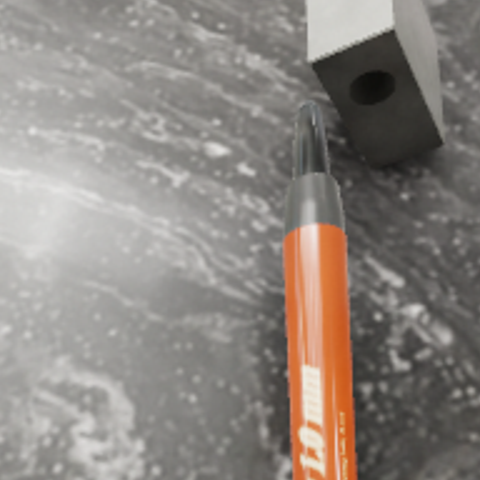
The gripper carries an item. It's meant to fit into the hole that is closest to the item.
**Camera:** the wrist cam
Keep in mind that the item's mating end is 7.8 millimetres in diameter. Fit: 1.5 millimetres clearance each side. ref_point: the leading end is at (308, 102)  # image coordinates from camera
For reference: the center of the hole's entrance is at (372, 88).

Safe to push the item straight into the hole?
Not yet. Move the item 15 mm to the right and 6 mm further from the camera. Then push it straight in.
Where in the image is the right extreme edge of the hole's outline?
(396, 84)
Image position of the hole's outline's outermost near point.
(372, 71)
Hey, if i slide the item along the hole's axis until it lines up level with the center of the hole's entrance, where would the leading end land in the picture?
(307, 79)
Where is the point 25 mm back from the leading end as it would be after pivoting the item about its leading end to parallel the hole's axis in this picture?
(311, 196)
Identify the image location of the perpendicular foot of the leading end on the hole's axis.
(373, 111)
